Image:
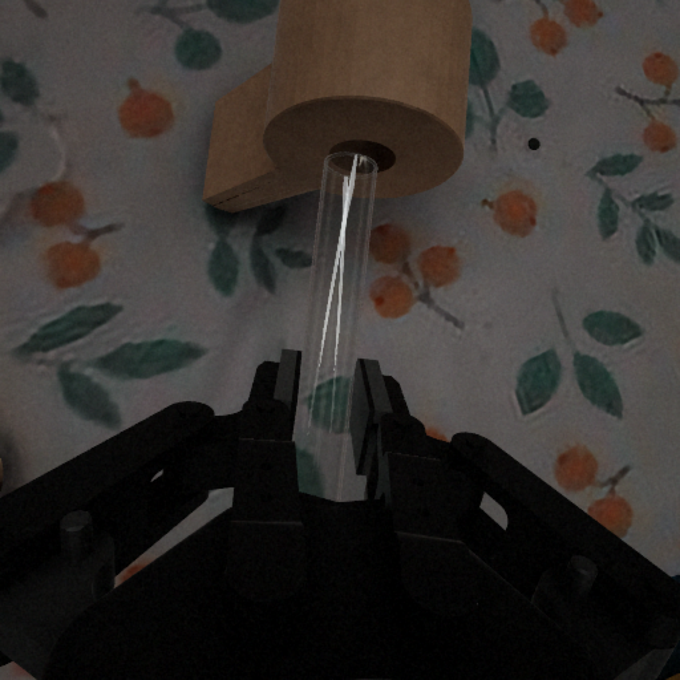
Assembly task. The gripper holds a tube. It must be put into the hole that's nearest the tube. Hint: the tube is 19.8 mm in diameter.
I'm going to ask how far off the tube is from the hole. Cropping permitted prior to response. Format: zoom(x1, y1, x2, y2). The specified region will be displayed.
zoom(190, 110, 450, 370)
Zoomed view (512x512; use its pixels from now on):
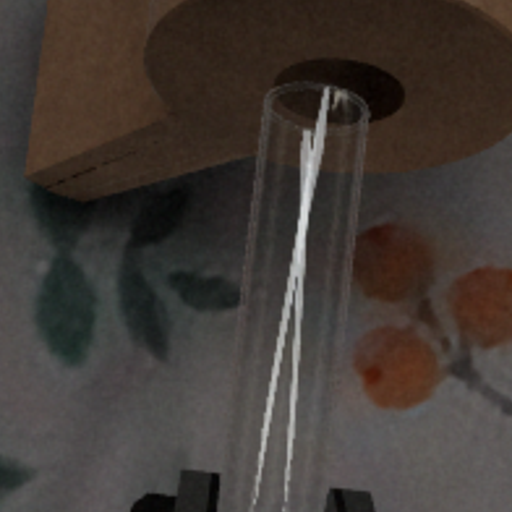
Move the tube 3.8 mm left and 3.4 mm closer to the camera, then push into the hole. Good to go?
No. That move goes the wrong way. Shift the tube 3.8 mm right and 3.4 mm closer to the camera. Then guide it straight in.
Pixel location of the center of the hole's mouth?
[338, 93]
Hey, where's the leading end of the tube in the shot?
[316, 106]
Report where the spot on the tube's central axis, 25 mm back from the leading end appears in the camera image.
[301, 237]
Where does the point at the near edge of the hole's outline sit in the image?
[342, 59]
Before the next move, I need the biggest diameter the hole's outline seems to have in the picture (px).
133
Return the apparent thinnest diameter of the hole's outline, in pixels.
65
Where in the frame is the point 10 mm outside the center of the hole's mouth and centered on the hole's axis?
[334, 145]
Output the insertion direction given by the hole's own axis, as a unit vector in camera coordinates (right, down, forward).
[0.09, -0.99, 0.13]
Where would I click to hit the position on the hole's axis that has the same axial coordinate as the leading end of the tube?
[338, 100]
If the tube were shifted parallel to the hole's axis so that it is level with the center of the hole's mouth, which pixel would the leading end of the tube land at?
[317, 100]
